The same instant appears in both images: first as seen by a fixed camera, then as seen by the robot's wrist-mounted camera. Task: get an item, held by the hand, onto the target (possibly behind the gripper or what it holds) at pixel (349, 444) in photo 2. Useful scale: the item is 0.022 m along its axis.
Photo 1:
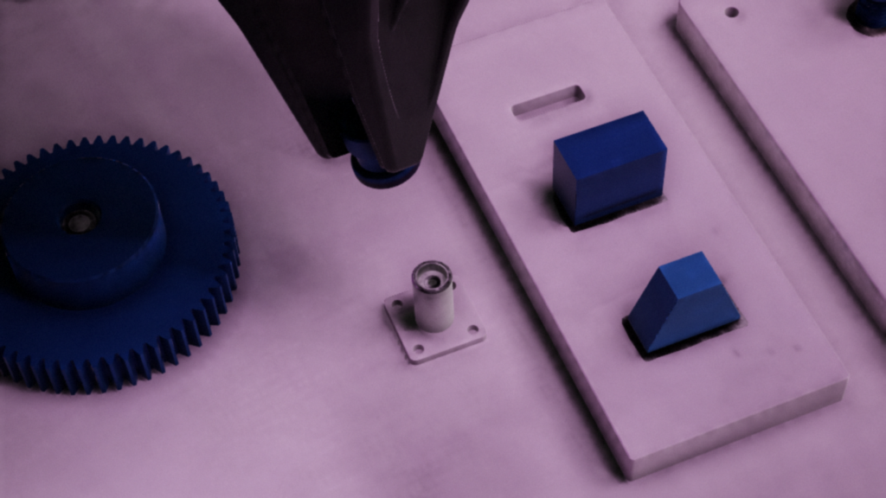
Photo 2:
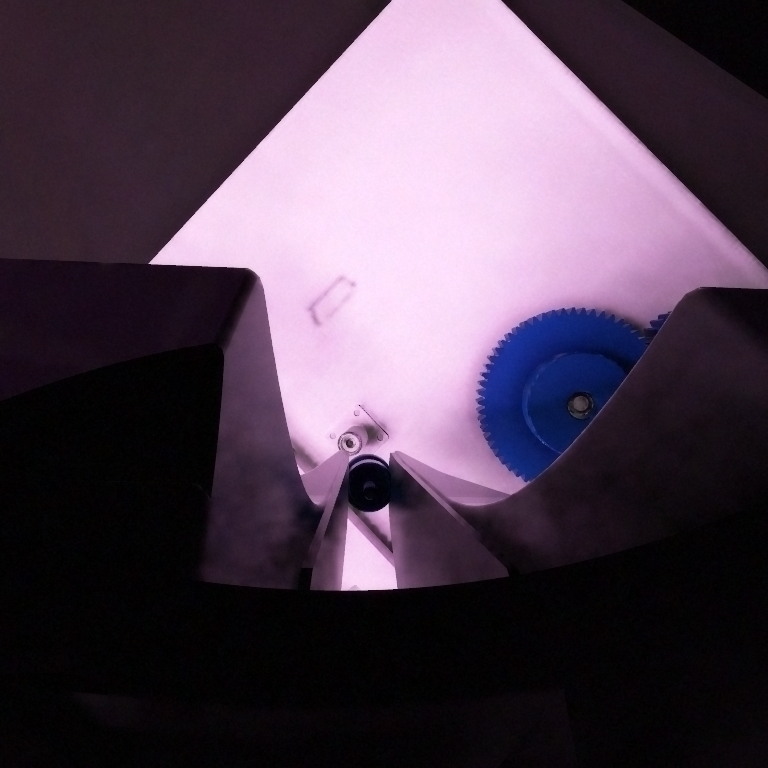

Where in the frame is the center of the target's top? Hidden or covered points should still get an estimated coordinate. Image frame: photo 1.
(431, 275)

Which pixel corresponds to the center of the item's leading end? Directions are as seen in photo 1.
(387, 162)

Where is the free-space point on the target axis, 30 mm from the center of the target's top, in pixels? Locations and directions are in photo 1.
(425, 185)

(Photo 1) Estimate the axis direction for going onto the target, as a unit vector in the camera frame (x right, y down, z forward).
[0.03, 0.59, 0.81]

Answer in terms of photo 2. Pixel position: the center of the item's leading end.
(367, 477)

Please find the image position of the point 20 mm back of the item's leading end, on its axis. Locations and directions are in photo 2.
(370, 491)

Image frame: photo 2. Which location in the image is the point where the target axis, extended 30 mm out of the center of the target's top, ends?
(331, 463)

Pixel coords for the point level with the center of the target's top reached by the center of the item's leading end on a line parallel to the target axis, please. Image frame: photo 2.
(378, 457)

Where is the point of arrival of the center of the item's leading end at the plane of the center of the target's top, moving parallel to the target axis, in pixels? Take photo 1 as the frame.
(395, 246)

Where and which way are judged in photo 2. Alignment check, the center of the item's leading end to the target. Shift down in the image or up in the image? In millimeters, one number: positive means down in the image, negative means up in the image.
-4

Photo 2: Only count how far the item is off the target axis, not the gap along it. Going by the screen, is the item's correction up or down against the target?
The correction is up on the screen.

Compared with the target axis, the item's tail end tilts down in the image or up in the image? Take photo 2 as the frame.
up
